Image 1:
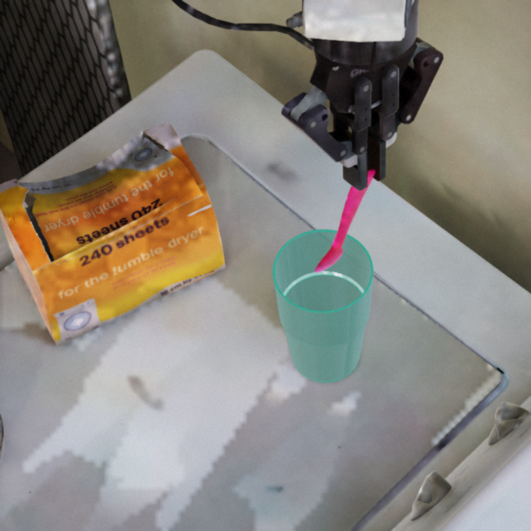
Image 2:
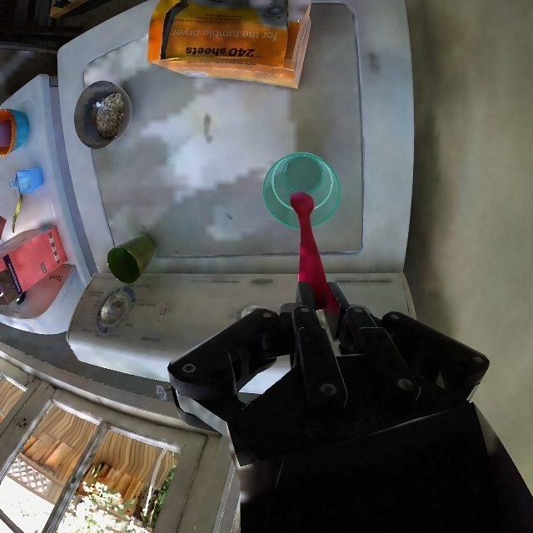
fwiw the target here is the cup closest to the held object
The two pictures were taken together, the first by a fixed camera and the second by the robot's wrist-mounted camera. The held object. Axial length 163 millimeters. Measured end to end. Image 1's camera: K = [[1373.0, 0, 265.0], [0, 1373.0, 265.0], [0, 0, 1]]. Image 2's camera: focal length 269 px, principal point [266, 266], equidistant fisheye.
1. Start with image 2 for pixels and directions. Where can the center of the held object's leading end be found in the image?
[301, 192]
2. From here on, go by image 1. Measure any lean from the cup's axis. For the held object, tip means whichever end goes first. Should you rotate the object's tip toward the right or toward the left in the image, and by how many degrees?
Toward the right, 13°
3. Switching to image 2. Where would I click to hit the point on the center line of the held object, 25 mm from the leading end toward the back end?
[302, 202]
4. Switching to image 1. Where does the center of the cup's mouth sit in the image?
[322, 270]
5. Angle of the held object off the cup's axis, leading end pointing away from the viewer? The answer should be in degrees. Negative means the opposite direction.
7
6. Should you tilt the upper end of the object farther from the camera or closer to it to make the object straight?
farther
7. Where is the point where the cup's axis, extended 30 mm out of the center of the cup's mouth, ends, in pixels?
[322, 250]
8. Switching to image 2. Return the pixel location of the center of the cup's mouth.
[301, 192]
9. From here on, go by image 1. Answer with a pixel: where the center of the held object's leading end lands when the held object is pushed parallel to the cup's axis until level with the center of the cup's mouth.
[322, 270]
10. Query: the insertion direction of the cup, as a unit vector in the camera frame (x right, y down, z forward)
[0.06, 0.56, 0.83]
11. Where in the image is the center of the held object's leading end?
[322, 269]
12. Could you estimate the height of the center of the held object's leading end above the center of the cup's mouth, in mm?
1
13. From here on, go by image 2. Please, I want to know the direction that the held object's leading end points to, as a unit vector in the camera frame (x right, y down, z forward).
[0.05, -0.67, 0.74]
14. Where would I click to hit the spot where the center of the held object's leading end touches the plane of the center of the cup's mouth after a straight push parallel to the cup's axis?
[301, 192]
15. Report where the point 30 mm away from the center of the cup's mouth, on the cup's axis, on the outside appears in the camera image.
[300, 198]
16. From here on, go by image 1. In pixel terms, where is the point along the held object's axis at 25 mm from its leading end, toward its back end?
[328, 256]
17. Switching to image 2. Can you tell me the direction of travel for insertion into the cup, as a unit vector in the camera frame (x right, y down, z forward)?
[0.15, -0.47, 0.87]
